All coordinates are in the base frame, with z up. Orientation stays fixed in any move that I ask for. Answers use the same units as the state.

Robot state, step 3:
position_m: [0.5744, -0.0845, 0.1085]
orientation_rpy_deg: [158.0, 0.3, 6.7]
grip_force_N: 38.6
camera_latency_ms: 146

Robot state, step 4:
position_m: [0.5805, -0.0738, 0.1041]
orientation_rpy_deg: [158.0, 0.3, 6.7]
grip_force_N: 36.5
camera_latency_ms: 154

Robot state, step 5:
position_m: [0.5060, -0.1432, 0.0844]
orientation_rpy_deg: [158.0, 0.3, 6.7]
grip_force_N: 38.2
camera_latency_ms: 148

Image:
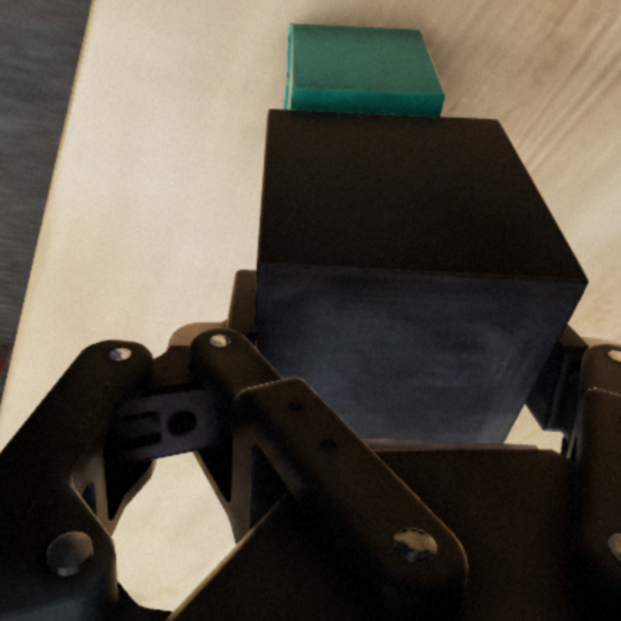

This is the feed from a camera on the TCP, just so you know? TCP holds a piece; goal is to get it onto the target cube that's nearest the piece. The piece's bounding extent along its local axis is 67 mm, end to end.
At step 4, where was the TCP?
[0.5805, -0.0738, 0.1041]

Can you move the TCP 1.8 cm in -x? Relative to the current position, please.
[-0.0180, 0.0000, 0.0000]

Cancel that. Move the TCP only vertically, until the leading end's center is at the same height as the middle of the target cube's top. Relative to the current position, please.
[0.0000, 0.0000, -0.0058]
